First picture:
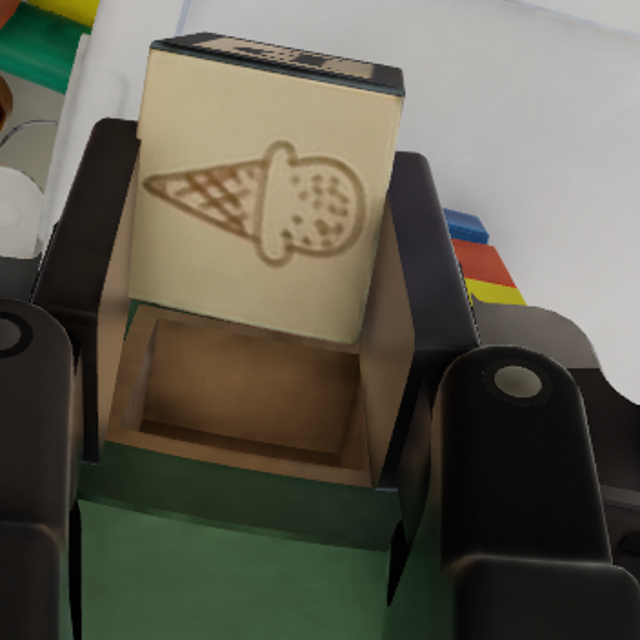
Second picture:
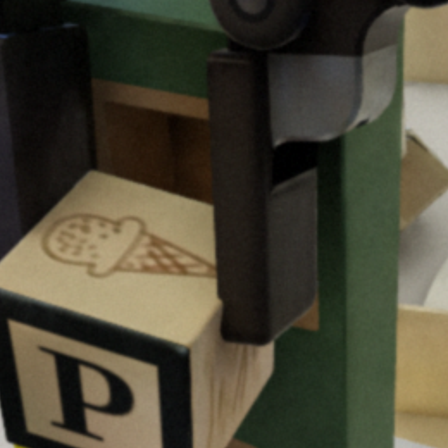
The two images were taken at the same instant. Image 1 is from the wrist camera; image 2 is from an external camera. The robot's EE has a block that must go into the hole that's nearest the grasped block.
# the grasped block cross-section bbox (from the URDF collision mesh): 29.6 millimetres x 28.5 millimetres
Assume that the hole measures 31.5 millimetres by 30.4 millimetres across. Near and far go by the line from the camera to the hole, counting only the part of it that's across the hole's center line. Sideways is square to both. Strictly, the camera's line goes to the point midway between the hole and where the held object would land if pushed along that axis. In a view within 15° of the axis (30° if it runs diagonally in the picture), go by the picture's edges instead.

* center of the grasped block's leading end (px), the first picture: [251, 286]
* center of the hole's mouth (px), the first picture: [257, 390]
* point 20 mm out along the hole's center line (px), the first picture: [284, 256]
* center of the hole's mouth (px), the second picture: [204, 209]
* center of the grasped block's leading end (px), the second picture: [187, 274]
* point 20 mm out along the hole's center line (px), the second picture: [143, 268]
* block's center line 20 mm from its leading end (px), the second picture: [125, 351]
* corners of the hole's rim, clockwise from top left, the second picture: [102, 100], [293, 135], [299, 311], [127, 273]
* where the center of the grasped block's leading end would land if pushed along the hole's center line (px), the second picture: [225, 235]
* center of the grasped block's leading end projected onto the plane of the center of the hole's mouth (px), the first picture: [235, 371]
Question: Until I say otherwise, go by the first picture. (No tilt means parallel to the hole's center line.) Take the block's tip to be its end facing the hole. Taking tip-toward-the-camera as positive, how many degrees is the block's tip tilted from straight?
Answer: 5 degrees
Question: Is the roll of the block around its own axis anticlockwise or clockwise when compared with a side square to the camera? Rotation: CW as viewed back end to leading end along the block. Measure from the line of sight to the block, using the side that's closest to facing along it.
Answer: clockwise
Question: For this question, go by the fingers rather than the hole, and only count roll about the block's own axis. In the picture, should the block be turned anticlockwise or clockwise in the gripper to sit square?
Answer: anticlockwise
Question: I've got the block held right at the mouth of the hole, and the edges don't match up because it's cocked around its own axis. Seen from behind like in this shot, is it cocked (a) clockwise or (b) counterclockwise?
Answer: a
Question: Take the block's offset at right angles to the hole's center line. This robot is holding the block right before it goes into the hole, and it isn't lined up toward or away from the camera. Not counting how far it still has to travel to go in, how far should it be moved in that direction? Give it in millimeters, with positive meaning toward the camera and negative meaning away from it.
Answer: +3.8 mm
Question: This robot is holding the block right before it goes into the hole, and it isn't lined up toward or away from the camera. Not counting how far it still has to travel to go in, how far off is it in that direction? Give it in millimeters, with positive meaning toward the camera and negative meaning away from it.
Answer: -3.8 mm
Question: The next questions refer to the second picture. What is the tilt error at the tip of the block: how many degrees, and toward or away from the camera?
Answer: 3° toward the camera
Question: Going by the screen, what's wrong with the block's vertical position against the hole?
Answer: It's low
